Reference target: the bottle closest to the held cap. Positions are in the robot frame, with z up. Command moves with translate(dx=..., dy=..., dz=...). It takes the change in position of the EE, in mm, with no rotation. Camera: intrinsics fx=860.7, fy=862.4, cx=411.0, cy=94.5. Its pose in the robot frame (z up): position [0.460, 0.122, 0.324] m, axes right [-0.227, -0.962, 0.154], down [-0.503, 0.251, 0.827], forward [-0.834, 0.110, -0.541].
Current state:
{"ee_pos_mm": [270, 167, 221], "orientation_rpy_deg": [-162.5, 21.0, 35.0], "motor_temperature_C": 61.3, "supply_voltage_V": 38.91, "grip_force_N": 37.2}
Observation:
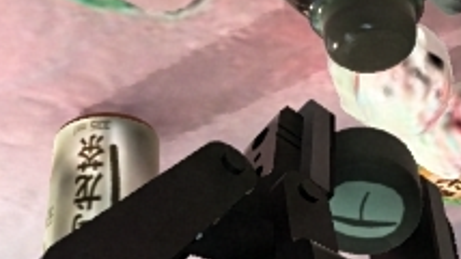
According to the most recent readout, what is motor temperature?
61.3 C

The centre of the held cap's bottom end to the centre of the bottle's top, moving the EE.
translate(dx=-1, dy=-8, dz=-35)
